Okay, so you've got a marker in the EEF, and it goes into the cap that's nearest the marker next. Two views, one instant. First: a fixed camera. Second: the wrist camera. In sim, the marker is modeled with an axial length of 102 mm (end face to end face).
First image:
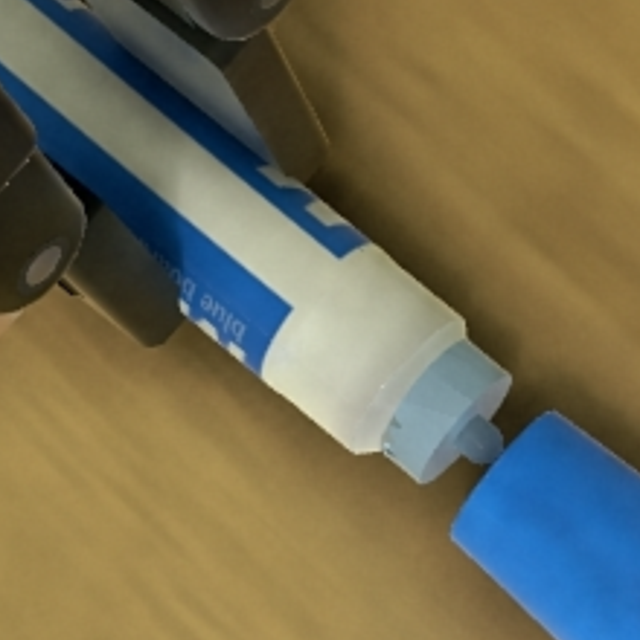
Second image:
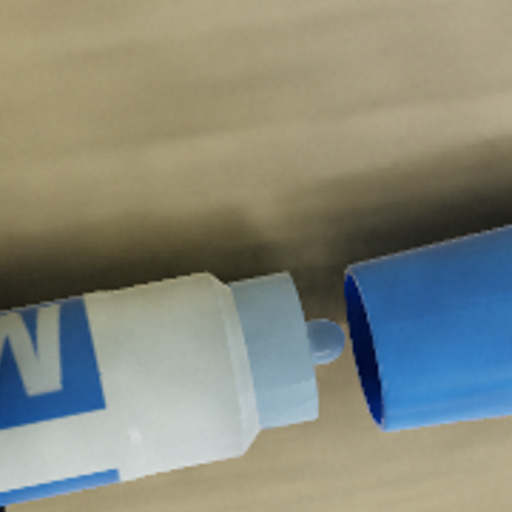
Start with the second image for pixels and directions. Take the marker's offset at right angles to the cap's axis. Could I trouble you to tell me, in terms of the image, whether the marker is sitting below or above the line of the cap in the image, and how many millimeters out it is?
Above, 1.5 mm
